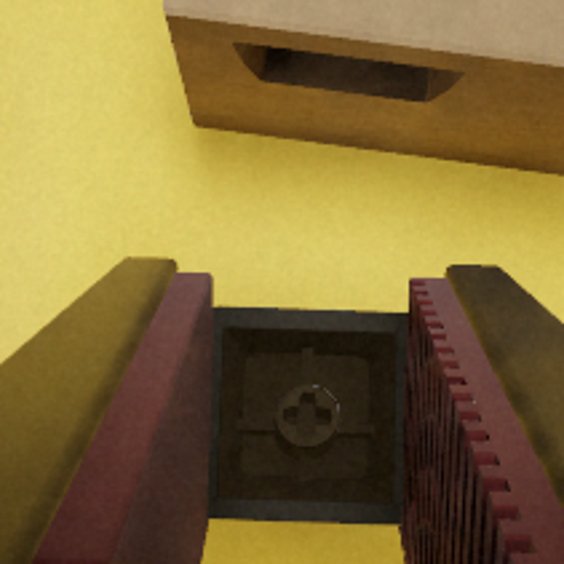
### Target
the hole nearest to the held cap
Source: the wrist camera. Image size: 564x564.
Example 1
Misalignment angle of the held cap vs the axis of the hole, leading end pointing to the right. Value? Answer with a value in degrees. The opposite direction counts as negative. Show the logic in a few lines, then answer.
Leading end at x=309, y=322
10 mm back along its center line: x=305, y=435
If it were straight, that would be at x=293, y=437
The difference has a component of 12.0 px to the right
At about 11.67 px/mm, that's 12.0 / 11.67 = 1.0 mm
Its rear end leans asin(1.0 / 10) = 6° that way, so its leading end points to the left
=> -6

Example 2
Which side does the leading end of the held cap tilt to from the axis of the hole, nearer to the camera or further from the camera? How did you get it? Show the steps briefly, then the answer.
If it were straight, the held cap would be seen about 84° from end-on
It's seen about 73° from end-on
Its rear end leans 84 - 73 = 11° nearer to the camera, so its leading end points further from the camera
=> Further

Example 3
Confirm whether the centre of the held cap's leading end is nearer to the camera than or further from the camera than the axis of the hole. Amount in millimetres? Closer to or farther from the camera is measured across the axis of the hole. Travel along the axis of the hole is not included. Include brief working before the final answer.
Leading end at x=309, y=322, hole at x=346, y=75
Gap along the axis ≈ 21.9 mm
Pushed straight in, it lands at x=343, y=75
Its miss has a component of 0.5 px further from the camera
Scale that way ≈ 3.11 px/mm
Offset = 0.5 / 3.11 = 0.2 mm
=> Further, 0.2 mm
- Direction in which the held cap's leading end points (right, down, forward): [0.03, -0.97, 0.24]
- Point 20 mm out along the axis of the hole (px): x=314, y=301
